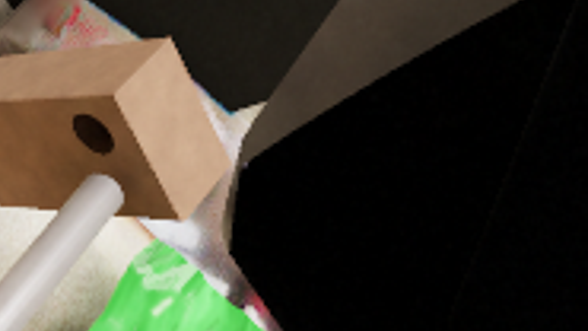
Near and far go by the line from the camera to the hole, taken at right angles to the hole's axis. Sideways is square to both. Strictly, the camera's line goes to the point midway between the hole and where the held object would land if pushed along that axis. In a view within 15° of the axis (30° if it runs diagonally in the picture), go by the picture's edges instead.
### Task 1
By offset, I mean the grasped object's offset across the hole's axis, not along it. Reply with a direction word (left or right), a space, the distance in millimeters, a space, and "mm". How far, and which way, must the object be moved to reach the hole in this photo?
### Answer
left 8.3 mm
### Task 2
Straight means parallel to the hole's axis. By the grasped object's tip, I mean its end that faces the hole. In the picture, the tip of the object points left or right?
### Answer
left
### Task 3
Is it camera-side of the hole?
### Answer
No.
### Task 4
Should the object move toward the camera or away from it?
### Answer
toward
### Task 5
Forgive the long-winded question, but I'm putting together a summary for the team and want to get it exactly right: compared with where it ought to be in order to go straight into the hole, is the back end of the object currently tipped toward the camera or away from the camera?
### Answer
Toward
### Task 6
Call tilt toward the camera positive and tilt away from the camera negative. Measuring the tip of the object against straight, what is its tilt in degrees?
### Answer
-5°
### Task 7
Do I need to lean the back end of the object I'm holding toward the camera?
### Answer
No.
